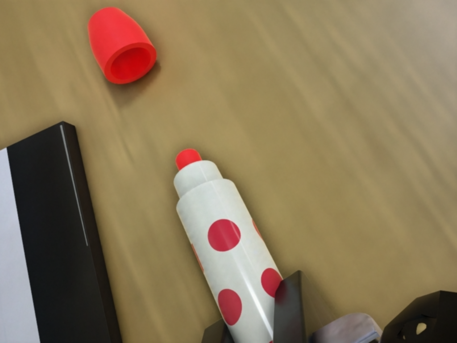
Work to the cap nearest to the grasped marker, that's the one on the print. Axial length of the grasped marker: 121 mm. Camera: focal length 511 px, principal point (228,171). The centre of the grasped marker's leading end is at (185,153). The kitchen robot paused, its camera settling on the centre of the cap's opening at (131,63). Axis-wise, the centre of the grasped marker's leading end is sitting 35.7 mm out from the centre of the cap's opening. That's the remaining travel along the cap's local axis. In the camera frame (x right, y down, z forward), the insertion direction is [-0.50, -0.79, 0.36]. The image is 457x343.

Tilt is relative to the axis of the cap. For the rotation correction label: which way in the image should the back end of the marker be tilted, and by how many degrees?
Right, 5°
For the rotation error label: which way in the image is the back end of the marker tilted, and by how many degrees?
Left, 5°
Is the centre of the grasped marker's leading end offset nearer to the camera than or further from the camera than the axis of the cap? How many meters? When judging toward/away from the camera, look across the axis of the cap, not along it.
0.000 m
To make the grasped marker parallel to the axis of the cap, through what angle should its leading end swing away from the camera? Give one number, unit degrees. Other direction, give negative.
-7
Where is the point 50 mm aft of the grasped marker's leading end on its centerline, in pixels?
(262,317)
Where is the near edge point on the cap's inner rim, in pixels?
(123,51)
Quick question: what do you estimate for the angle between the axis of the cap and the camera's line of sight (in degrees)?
53°
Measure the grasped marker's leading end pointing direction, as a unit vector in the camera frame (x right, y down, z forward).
[-0.40, -0.78, 0.47]
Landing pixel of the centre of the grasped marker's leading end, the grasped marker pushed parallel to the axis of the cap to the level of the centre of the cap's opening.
(130,63)
